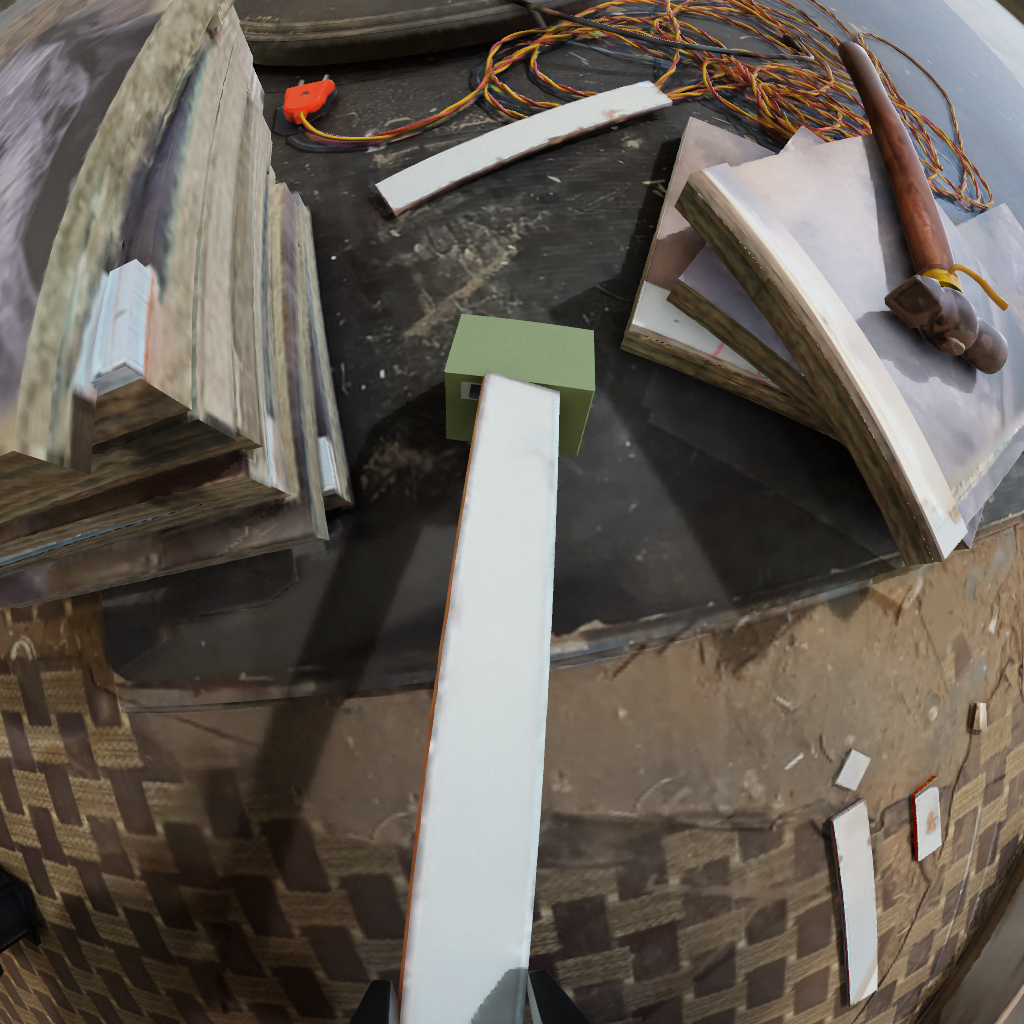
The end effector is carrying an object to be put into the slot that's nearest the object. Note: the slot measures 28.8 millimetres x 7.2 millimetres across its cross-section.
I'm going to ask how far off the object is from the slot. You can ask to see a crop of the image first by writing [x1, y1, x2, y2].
[300, 290, 700, 690]
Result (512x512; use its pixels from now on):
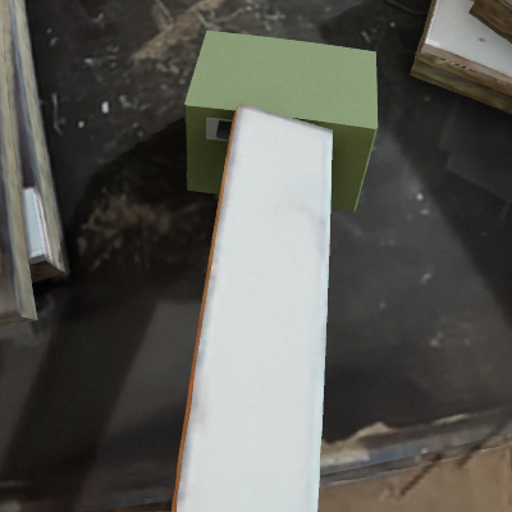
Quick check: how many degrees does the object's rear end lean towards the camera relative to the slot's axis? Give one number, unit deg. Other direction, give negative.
0
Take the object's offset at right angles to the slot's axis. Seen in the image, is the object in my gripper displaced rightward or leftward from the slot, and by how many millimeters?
Rightward, 5 mm
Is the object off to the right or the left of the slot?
It's off to the right.
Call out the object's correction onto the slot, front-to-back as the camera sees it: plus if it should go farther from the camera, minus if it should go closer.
+6 mm
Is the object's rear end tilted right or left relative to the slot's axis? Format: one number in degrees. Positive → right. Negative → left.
1
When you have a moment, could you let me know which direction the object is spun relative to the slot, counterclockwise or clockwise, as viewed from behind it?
Clockwise
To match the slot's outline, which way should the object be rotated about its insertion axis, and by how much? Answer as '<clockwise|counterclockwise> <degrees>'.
counterclockwise 13
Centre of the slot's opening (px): (264, 134)
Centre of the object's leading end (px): (282, 123)
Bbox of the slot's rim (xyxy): [215, 119, 316, 150]
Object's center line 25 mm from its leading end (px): (276, 188)
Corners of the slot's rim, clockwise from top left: (215, 119), (316, 132), (313, 150), (215, 138)
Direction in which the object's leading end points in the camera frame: [0.08, -0.82, 0.56]
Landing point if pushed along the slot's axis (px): (283, 121)
